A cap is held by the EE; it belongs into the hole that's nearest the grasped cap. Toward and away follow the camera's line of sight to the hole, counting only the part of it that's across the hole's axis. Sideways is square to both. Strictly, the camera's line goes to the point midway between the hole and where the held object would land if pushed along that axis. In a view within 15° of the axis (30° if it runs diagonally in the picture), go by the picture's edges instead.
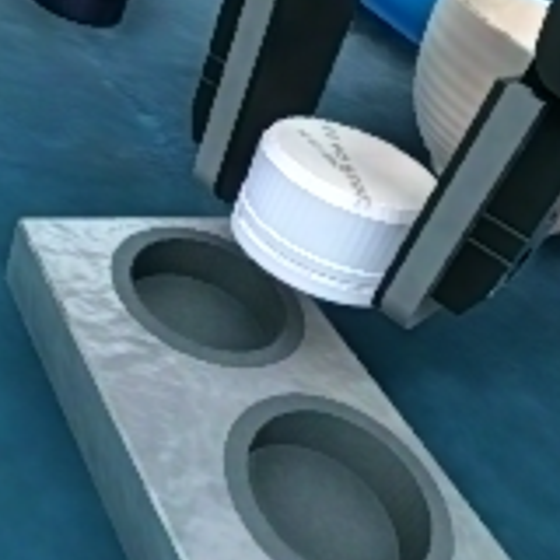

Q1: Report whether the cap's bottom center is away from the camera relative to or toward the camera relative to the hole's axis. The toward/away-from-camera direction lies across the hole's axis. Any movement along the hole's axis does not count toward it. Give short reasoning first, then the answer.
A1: Bottom at (318, 248), hole at (210, 291)
Gap along the axis ≈ 22.4 mm
Pushed straight in, it lands at (267, 336)
Its miss has a component of 13.6 px toward the camera
Scale that way ≈ 2.96 px/mm
Offset = 13.6 / 2.96 = 4.6 mm
=> Toward

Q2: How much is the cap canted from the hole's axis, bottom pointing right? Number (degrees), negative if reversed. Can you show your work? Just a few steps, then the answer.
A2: Bottom at (318, 248)
10 mm back along its center line: (342, 199)
If it were straight, that would be at (345, 202)
The difference has a component of 4.2 px left
At about 5.96 px/mm, that's 4.2 / 5.96 = 0.7 mm
Its tail end leans asin(0.7 / 10) = 4° that way, so its bottom points right
=> 4

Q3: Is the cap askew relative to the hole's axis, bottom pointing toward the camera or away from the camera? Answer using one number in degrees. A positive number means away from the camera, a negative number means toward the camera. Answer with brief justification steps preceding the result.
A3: If it were straight, the cap would be seen about 61° from end-on
It's seen about 64° from end-on
Its tail end leans 64 - 61 = 3° away from the camera, so its bottom points toward the camera
=> -3

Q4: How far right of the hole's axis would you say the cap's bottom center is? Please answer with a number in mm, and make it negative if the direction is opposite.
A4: 14.3
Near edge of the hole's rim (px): (182, 337)
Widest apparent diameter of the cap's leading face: 187 px
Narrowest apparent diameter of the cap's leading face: 84 px
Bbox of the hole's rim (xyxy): [130, 238, 286, 351]
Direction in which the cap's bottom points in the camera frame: [-0.29, 0.74, 0.60]
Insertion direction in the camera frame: [-0.34, 0.68, 0.65]
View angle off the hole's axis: 54°
